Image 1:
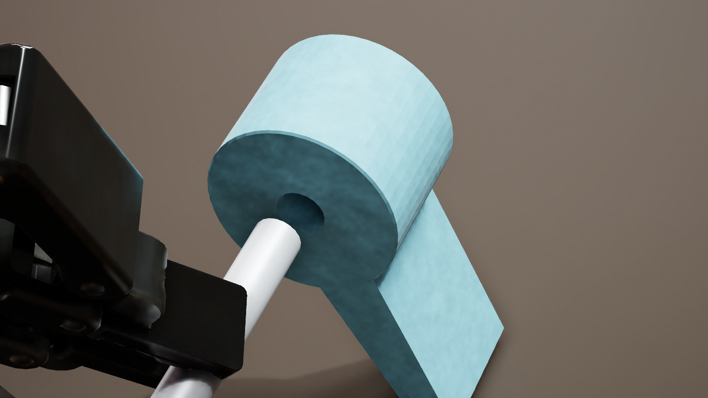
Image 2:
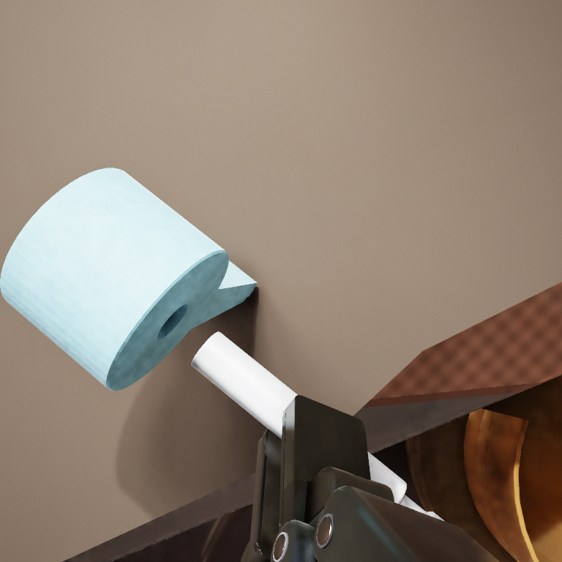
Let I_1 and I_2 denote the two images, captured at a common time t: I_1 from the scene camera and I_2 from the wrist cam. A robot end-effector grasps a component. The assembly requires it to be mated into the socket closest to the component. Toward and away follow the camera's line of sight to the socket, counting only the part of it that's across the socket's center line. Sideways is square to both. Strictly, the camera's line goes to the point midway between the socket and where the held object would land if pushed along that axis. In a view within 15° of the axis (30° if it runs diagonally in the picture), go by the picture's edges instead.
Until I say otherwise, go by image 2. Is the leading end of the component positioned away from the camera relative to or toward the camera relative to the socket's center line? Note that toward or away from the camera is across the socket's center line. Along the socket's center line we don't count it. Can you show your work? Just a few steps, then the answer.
Image 2: leading end at (204, 347), socket at (172, 321)
Image 1: leading end at (278, 236), socket at (300, 213)
Let g be the gap along the axis, d the offset away from image 2's camera, and s the offset downward in image 2
s ≈ -0.1 mm
In image 2 it looks 11.6 mm out along the axis: 0.97 g + 0.24 d = 11.6
In image 1 it looks -1.6 mm across the axis (right is positive): 0.5 d - 0.86 s = -1.6
Solving: g = 12.8 mm, d = -3.4 mm
=> toward
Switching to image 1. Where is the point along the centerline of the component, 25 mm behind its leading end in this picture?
(236, 306)
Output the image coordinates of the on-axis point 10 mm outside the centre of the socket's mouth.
(284, 239)
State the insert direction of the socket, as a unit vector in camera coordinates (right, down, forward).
[0.37, -0.64, 0.67]
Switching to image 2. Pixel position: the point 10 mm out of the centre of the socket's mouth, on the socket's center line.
(198, 343)
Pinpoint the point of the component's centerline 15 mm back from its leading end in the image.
(246, 381)
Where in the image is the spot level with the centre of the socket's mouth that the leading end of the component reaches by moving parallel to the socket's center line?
(170, 319)
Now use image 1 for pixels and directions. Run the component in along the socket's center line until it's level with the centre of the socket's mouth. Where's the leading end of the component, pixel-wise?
(299, 202)
